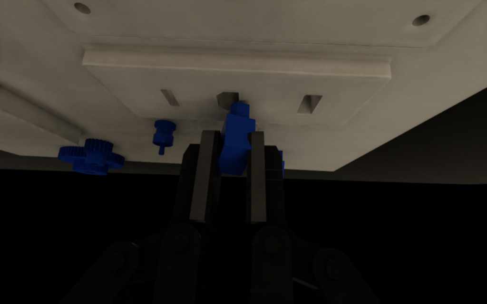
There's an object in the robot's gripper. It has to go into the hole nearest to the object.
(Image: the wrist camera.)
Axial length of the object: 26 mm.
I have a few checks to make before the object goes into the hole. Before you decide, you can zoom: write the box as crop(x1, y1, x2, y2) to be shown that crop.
crop(180, 60, 290, 170)
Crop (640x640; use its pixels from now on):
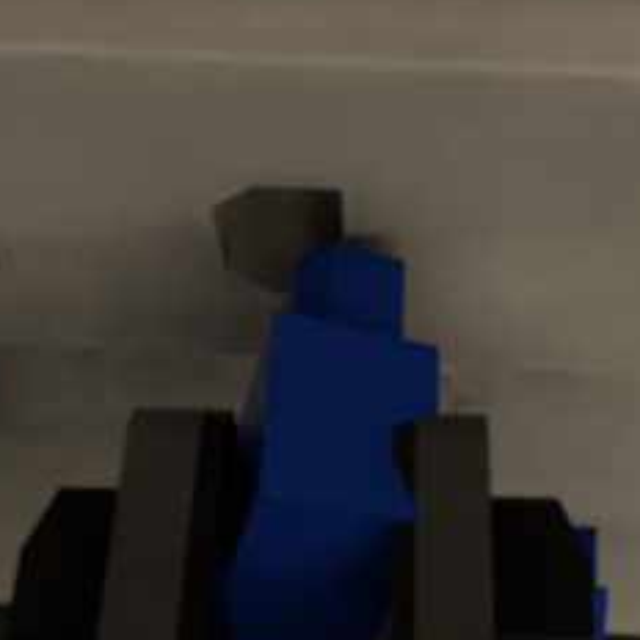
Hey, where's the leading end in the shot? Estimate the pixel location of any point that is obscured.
[328, 320]
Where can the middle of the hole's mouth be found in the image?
[281, 246]
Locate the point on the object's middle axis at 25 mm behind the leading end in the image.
[311, 577]
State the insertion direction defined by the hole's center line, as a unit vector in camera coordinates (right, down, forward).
[0.05, -0.96, 0.27]
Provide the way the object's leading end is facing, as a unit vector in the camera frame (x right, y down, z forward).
[0.03, -0.82, 0.57]
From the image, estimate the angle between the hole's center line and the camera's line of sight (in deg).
63 degrees
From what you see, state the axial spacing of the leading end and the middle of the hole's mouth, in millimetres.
5.5 mm
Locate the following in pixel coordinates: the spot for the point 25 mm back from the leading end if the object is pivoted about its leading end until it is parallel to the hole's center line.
[308, 621]
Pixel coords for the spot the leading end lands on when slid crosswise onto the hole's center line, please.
[276, 308]
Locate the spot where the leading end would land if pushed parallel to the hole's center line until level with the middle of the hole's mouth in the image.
[332, 258]
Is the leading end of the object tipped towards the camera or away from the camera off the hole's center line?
away
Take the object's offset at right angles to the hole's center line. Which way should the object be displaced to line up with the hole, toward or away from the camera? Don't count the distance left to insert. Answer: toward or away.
toward
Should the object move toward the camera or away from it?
toward
